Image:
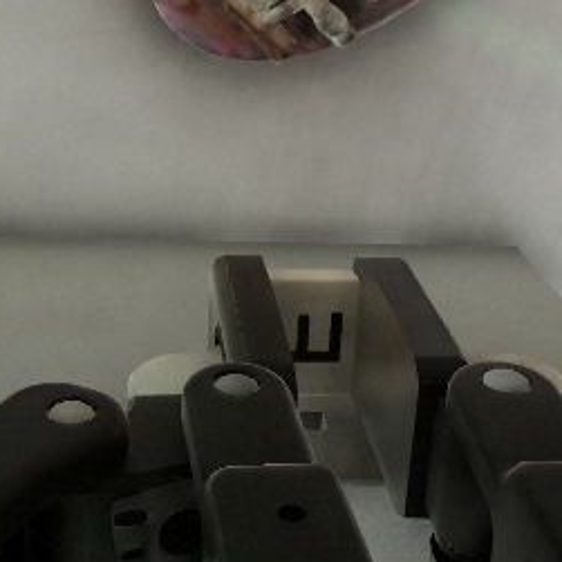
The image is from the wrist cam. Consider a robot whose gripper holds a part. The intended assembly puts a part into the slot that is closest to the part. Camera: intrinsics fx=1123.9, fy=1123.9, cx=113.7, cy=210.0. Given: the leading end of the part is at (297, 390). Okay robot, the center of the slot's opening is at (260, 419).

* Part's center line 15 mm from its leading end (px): (302, 300)
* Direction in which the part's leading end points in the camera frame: [0.00, 0.95, 0.33]

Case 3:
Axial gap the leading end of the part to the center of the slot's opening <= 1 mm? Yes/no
No
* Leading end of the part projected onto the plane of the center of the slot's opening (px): (295, 410)
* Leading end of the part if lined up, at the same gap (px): (261, 399)

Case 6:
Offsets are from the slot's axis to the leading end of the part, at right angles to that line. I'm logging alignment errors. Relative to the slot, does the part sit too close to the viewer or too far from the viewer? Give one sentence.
It sits too far from the viewer.

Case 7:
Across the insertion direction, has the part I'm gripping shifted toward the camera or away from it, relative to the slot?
It has shifted away from the camera.

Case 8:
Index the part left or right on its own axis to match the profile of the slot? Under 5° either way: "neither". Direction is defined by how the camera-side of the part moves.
neither

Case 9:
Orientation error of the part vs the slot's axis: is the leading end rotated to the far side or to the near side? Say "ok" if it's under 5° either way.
ok

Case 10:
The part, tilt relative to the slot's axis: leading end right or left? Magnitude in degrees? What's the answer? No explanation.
Right, 1°

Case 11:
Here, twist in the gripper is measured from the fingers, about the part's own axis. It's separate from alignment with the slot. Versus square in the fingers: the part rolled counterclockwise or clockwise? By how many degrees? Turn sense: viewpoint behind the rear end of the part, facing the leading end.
Clockwise, 1°
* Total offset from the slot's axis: 6.5 mm
